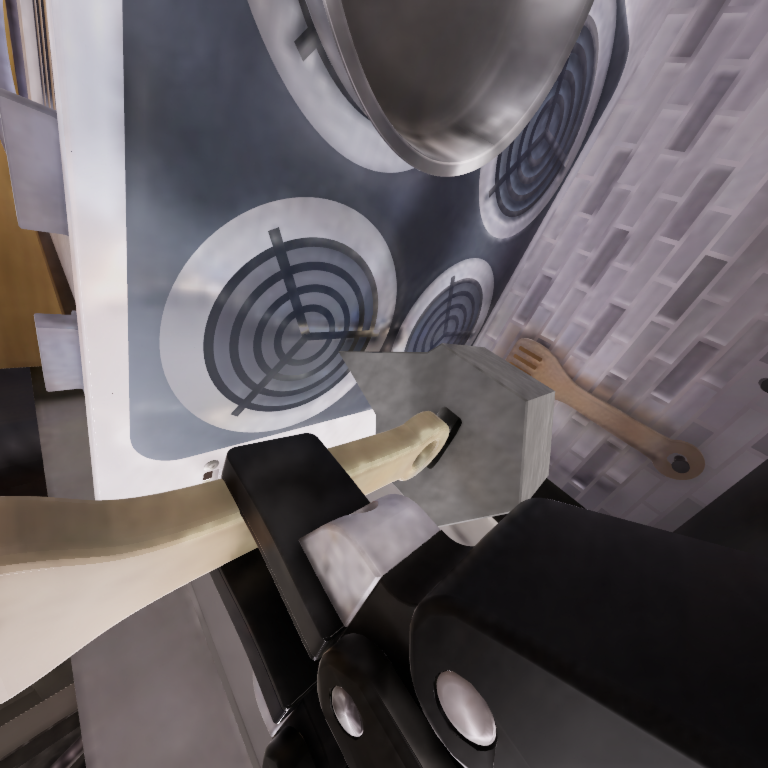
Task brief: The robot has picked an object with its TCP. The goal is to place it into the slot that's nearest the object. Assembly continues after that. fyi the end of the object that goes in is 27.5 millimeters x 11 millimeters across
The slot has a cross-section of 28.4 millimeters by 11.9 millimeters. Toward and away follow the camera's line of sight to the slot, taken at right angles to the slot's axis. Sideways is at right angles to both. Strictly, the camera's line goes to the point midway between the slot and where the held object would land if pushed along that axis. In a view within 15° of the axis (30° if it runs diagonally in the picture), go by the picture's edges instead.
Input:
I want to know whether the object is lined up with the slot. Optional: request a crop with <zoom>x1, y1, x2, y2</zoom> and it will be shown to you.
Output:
<zoom>310, 300, 520, 510</zoom>
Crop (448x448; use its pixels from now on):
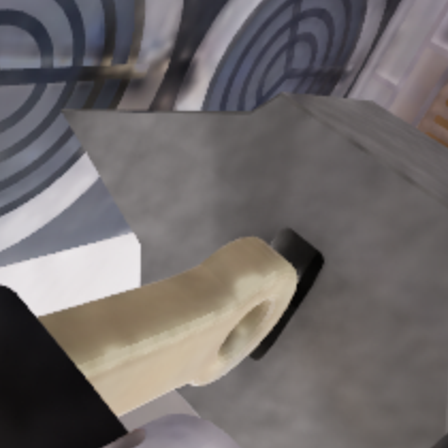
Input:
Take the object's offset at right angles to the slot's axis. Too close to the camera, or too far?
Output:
Too close.
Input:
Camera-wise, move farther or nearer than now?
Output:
Farther
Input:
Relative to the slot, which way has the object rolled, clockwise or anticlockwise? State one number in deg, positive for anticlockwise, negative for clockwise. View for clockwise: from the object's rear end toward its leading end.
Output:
-1
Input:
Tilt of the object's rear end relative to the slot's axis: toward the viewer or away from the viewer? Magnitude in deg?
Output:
Away, 1°
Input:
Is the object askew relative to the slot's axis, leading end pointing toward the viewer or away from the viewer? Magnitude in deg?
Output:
Toward, 1°
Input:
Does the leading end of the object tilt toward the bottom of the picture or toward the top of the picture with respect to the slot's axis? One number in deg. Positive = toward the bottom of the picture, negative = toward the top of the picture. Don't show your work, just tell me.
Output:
1
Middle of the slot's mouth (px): (271, 295)
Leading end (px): (266, 296)
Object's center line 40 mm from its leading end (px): (126, 345)
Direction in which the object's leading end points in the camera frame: [0.65, -0.05, 0.76]
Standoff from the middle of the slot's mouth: 5 mm
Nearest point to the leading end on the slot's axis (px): (257, 300)
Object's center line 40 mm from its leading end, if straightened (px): (129, 347)
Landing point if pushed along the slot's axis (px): (279, 291)
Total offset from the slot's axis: 2 mm
